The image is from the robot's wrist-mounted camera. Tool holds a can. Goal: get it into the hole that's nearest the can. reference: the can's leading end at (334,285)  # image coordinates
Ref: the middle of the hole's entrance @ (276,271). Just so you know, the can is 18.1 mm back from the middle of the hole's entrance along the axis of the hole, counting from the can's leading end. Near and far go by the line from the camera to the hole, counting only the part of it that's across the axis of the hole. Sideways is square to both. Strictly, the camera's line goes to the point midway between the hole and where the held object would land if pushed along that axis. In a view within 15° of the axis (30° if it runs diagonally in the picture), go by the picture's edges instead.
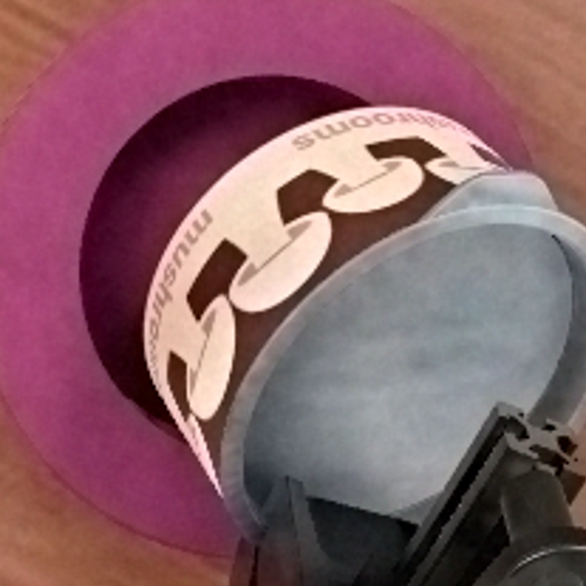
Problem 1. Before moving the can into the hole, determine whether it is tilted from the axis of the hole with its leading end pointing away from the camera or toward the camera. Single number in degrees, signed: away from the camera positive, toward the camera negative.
-23

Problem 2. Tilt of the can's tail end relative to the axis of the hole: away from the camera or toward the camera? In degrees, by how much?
away, 23°

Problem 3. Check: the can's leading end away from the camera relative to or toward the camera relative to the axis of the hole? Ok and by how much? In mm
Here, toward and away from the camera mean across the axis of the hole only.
away, 5 mm

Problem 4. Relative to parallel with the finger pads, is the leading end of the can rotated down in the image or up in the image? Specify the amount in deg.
down, 1°

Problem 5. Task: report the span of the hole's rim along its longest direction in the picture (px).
389 px

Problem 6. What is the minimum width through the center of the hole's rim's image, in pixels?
378 px

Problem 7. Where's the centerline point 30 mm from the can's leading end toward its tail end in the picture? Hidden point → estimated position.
(431,396)

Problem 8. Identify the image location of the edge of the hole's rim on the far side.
(452,323)

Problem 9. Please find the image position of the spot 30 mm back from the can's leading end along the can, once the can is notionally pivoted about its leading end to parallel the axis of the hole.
(396,303)

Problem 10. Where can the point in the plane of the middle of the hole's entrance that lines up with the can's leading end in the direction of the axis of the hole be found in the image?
(304,276)
